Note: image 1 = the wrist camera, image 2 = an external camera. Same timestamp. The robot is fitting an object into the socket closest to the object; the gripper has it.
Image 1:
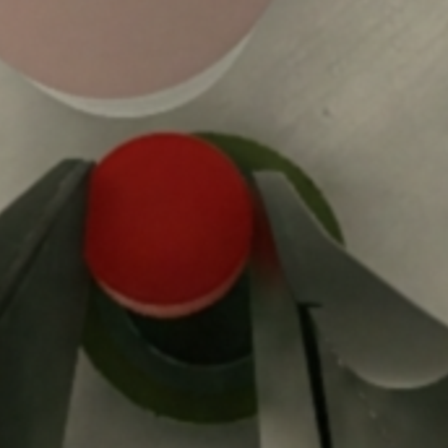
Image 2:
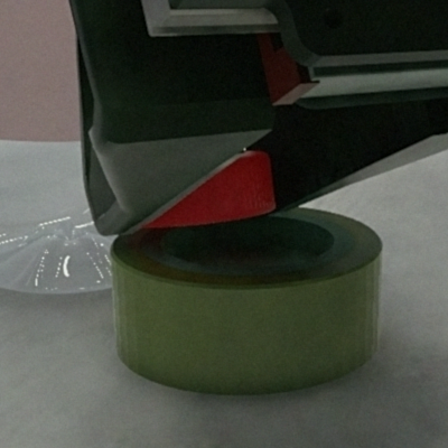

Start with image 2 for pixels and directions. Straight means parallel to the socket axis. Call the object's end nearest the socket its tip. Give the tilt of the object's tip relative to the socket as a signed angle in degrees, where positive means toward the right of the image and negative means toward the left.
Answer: +4°

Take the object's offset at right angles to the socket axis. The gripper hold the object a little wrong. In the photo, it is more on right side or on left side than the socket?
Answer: Left side

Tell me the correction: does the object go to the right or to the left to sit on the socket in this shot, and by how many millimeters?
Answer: To the right, 10.0 millimeters

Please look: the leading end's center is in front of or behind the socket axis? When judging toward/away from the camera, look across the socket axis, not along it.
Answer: Behind

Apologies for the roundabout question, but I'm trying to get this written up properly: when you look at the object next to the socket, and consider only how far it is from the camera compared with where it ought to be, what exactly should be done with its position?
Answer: Move it closer to the camera

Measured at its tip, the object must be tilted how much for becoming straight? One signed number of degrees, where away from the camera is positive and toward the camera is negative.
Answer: +10°
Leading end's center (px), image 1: (166, 229)
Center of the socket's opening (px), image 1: (206, 272)
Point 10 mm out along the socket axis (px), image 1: (205, 272)
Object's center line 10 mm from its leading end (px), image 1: (164, 215)
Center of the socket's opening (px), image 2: (248, 239)
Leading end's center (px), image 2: (197, 215)
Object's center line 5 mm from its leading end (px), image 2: (194, 190)
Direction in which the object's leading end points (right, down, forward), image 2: [0.08, 0.99, 0.13]
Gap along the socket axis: 4.2 mm
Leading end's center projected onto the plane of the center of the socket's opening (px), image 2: (198, 235)
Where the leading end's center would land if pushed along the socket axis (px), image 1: (168, 230)
